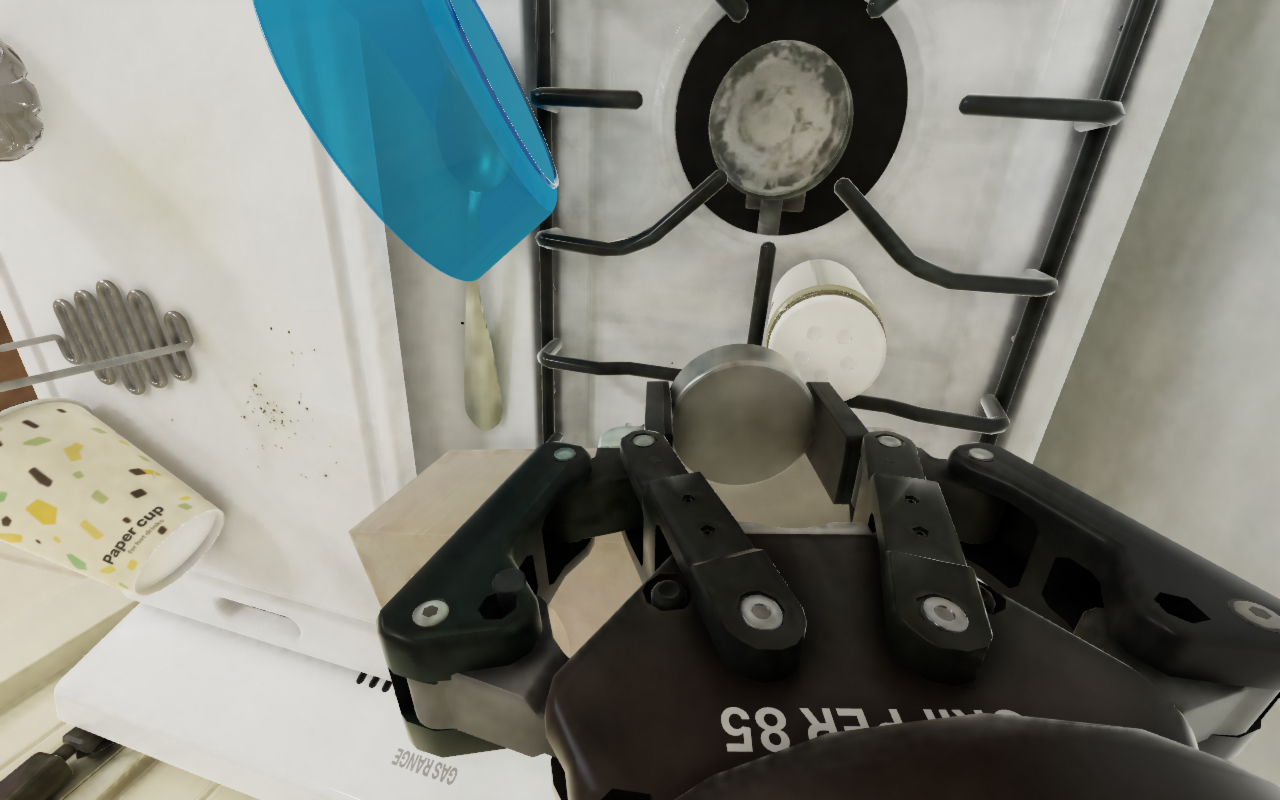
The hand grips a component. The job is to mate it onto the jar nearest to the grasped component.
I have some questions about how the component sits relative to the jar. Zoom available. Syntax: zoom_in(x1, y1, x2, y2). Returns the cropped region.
zoom_in(580, 180, 970, 570)
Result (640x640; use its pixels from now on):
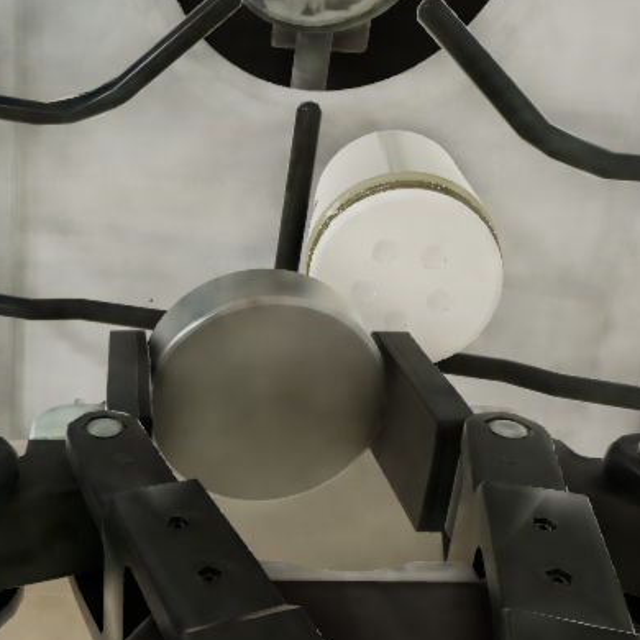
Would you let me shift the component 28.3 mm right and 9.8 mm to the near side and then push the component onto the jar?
No. Swing the component's rear end 14 degrees left and 8 degrees to the near side, pivoting on its leading end. Then make that move, and guide it straight on.
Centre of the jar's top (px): [403, 284]
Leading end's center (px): [254, 372]
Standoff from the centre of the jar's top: 29.7 mm
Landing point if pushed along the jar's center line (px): [267, 322]
